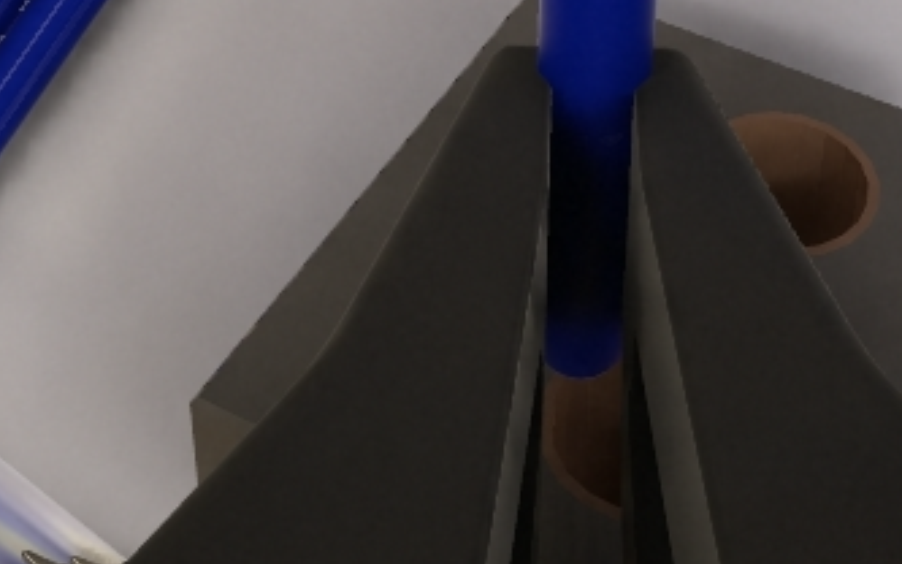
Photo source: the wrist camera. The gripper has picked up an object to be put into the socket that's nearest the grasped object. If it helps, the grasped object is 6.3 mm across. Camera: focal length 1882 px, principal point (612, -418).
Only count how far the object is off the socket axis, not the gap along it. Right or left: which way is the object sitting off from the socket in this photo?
left
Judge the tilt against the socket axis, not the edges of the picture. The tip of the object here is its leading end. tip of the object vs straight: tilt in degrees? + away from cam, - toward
+4°
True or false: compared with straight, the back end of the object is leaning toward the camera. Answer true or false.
true
